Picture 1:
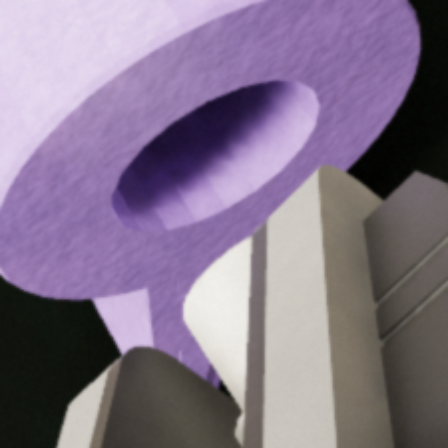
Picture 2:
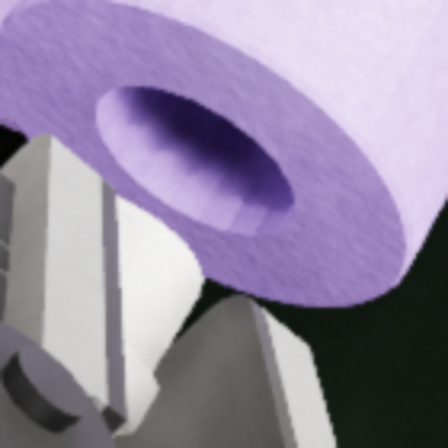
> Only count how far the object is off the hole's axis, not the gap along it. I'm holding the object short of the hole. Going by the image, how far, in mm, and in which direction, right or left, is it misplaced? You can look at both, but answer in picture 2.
1.3 mm, left
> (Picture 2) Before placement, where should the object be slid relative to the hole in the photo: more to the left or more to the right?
It should be slid more to the right.
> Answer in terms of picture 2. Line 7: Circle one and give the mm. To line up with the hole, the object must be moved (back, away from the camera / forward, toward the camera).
Back, away from the camera, 1.1 mm
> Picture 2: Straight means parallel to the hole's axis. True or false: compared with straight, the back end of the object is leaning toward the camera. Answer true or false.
false
